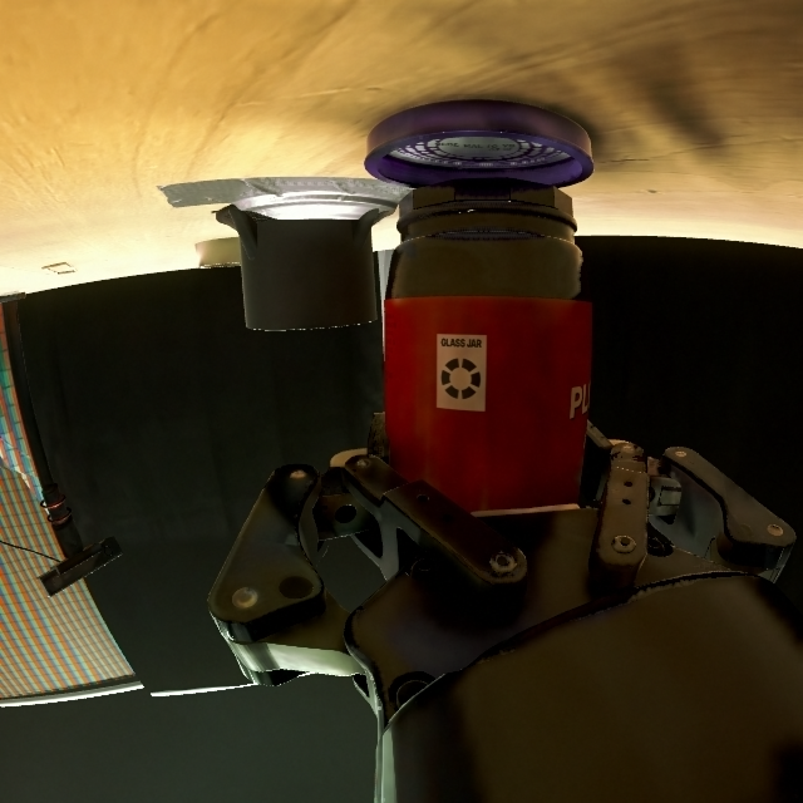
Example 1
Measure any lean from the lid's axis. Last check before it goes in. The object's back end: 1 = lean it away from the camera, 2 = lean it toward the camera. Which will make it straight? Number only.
1
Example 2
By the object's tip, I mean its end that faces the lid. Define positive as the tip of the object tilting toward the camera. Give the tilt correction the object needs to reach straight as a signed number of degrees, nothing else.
5
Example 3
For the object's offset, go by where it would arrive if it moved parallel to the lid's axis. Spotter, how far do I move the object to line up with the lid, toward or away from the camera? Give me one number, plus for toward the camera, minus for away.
+24.1 mm
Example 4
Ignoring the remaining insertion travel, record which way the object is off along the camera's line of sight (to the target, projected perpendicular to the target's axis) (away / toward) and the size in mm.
Away, 24.1 mm
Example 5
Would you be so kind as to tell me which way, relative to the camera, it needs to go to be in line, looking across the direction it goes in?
Toward the camera
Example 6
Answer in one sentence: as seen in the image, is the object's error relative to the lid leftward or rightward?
Its error is rightward.
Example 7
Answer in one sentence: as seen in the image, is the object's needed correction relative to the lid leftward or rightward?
Its needed correction is leftward.
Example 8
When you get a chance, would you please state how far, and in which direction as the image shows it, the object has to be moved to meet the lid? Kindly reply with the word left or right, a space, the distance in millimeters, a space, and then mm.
left 1.9 mm
